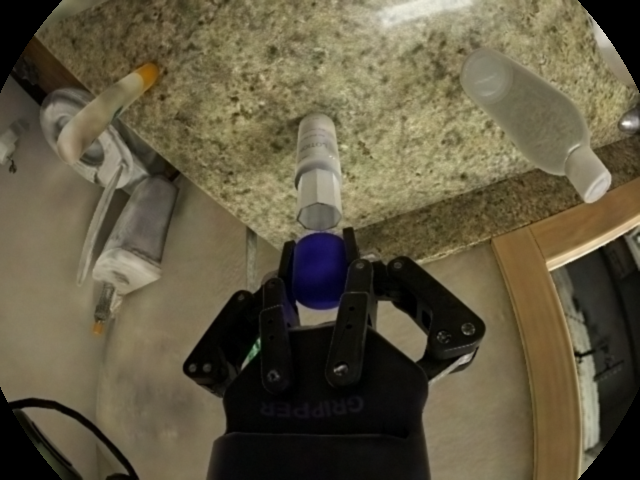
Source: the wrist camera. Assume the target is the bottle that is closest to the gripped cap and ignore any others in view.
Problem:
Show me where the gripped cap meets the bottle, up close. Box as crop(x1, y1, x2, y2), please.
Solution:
crop(210, 160, 390, 340)
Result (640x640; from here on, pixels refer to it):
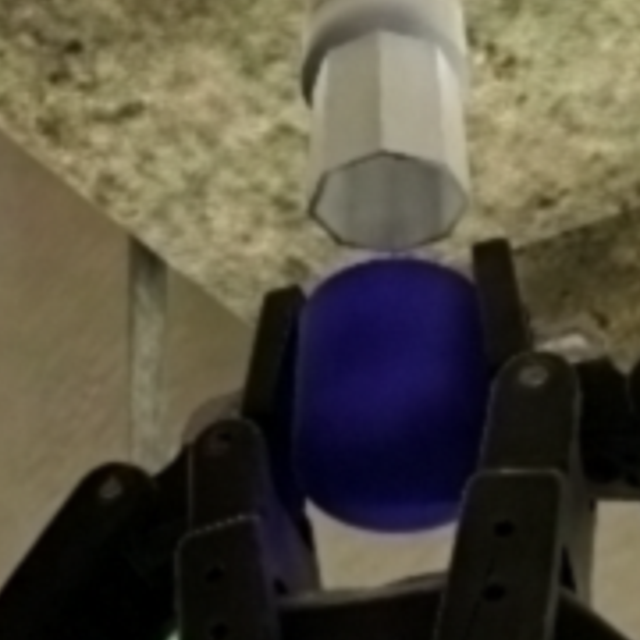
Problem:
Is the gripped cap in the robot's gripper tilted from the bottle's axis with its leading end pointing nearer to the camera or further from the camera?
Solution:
further
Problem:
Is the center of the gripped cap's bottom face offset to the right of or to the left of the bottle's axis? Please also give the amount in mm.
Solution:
0.5 mm right
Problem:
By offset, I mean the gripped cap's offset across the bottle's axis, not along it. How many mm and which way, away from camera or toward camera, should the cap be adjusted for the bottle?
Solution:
15.0 mm toward the camera.
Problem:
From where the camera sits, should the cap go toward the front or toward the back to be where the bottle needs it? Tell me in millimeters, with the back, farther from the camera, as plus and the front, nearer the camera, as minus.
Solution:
-15.0 mm
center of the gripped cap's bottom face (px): (395, 330)
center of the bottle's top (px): (388, 206)
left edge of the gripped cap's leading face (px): (299, 333)
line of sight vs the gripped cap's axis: 46 degrees
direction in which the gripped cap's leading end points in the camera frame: [-0.02, -0.68, 0.73]
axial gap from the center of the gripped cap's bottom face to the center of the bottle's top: 17.5 mm
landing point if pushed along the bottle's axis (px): (393, 254)
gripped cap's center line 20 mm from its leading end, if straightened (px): (399, 428)
